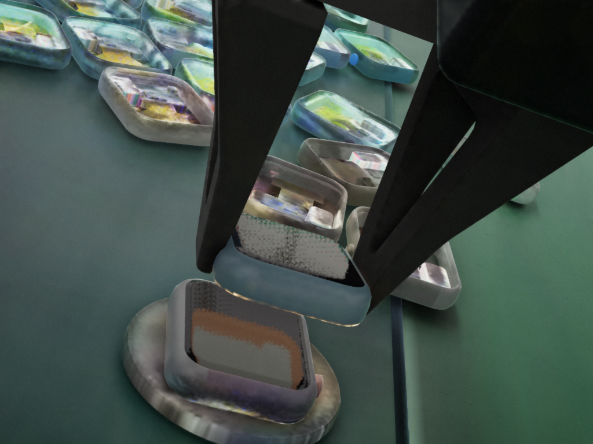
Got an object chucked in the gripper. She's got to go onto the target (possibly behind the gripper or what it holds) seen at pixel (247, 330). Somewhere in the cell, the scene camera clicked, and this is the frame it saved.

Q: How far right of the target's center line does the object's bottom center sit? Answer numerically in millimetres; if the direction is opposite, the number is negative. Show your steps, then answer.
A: Bottom at (280, 281), target at (247, 330)
Gap along the axis ≈ 15.3 mm
Pushed straight on, it lands at (259, 331)
Its miss has a component of 11.6 px right
Scale that way ≈ 4.05 px/mm
Offset = 11.6 / 4.05 = 2.9 mm
So: +2.9
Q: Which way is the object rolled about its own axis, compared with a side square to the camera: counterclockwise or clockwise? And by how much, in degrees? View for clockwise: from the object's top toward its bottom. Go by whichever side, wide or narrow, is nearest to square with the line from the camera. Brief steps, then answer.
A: Across its bottom, its midline runs from (208, 261) to (350, 300)
Square to the camera, that would run from (209, 256) to (351, 306)
So it's rolled about 13° counterclockwise
So: 13° counterclockwise
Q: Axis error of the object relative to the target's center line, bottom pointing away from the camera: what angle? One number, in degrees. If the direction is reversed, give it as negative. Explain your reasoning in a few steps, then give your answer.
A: If it were straight, the object would be seen about 62° from end-on
It's seen about 74° from end-on
Its top leans 74 - 62 = 12° farther from the camera, so its bottom points closer to the camera
So: -12
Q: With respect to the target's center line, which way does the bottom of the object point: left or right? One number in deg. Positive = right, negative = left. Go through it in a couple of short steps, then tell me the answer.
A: Bottom at (280, 281)
10 mm back along its center line: (293, 243)
If it were straight, that would be at (294, 246)
The difference has a component of 2.4 px left
At about 4.19 px/mm, that's 2.4 / 4.19 = 0.6 mm
Its top leans asin(0.6 / 10) = 3° that way, so its bottom points right
So: +3
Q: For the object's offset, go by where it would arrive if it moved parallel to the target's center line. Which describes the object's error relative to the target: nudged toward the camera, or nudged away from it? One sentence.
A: It's nudged away from the camera.
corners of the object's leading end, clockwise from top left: (203, 234), (335, 271), (368, 334), (214, 292)
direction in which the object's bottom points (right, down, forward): [-0.32, 0.92, 0.22]
